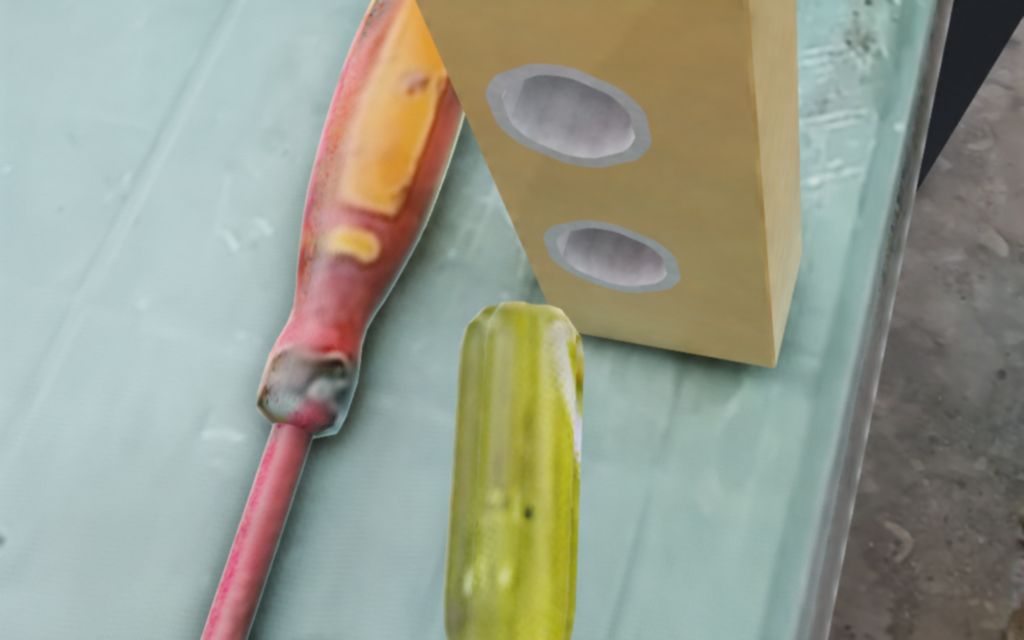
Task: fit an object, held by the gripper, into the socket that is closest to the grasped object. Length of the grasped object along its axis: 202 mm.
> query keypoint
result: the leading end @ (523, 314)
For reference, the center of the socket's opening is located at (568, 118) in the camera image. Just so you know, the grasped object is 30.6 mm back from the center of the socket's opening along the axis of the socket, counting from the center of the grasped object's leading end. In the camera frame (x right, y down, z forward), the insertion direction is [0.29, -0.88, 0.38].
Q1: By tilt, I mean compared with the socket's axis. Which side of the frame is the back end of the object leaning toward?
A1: Right

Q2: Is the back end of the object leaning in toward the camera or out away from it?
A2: away

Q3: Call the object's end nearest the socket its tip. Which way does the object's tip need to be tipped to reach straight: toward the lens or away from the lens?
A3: Away from the lens, by 5°.

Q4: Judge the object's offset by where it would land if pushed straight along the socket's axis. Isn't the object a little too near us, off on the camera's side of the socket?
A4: No

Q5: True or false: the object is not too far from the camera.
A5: False
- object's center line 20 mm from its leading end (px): (518, 441)
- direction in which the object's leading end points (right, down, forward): [0.04, -0.96, 0.28]
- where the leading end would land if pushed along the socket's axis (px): (576, 151)
